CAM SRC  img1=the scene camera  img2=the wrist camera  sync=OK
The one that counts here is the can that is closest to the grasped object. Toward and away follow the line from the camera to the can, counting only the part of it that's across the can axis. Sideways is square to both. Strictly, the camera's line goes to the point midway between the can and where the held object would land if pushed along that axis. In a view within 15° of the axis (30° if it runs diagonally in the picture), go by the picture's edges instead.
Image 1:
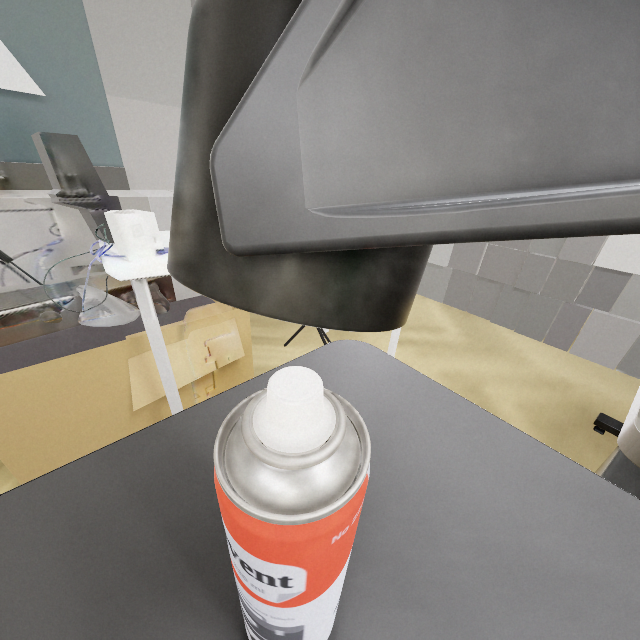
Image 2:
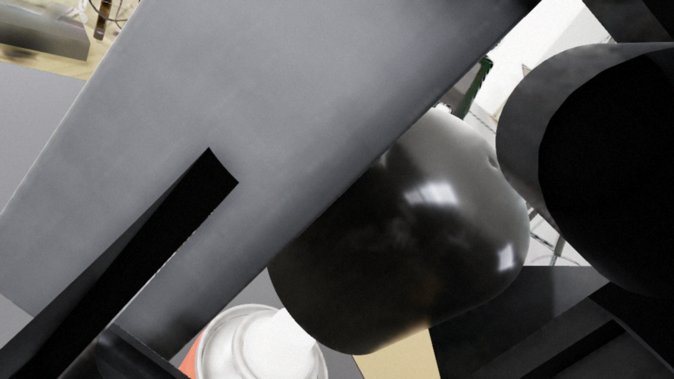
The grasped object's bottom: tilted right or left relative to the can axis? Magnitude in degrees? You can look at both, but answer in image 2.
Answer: 14 degrees left
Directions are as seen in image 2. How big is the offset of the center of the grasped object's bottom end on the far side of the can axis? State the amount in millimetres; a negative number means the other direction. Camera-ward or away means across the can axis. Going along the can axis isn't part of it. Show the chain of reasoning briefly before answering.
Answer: Image 2: bottom at [339, 264], can at [296, 326]
Image 1: bottom at [294, 286], can at [296, 382]
Let g be the gap along the axis, d the offset away from image 2's camera, and s the offset to the right in image 2
s ≈ -1.5 mm
In image 2 it looks 21.3 mm out along the axis: 0.7 g + 0.72 d + 0.01 s = 21.3
In image 1 it looks -0.8 mm across the axis (right is positive): -0.94 d + 0.35 s = -0.8
Solving: g = 30.1 mm, d = 0.3 mm
Answer: 0.3
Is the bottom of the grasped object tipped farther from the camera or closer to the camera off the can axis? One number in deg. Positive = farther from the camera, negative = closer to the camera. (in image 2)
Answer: 7
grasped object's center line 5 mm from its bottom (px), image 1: [299, 265]
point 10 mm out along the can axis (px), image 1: [296, 354]
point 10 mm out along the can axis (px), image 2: [311, 308]
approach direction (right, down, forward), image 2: [-0.50, 0.73, 0.46]
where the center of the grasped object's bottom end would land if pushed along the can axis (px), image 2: [293, 322]
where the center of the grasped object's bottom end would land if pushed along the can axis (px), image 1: [293, 385]
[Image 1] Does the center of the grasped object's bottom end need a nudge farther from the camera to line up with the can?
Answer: yes
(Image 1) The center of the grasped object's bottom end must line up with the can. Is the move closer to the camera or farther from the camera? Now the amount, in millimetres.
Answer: 1.3 mm farther
